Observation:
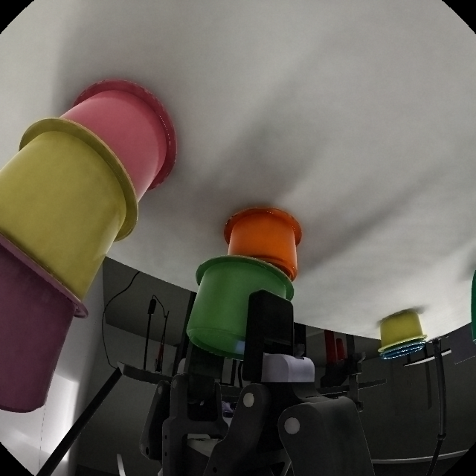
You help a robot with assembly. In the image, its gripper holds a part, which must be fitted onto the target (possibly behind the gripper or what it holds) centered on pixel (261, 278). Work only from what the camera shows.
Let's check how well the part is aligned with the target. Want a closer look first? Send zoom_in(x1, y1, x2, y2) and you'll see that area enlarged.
zoom_in(160, 210, 350, 400)
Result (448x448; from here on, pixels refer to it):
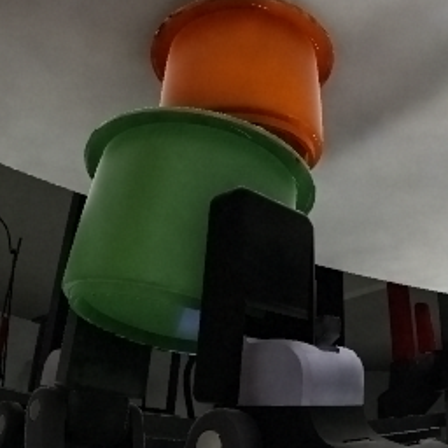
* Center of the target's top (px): (238, 162)
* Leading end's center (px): (198, 180)
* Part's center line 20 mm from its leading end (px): (180, 256)
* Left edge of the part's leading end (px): (88, 160)
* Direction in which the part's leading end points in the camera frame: [0.21, -0.70, 0.69]
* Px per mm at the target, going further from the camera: 2.0
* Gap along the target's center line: 5.8 mm
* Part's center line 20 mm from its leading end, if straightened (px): (191, 260)
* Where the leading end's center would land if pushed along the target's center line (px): (200, 159)
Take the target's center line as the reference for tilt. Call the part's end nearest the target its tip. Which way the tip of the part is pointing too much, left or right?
It points too much to the right.
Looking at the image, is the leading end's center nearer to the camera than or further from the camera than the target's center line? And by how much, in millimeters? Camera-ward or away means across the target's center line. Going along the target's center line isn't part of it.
0.7 mm nearer
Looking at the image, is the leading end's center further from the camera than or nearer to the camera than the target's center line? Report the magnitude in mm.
0.7 mm nearer
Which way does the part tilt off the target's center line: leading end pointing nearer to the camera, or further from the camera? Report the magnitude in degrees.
5° further
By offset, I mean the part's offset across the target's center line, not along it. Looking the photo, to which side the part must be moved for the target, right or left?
Right
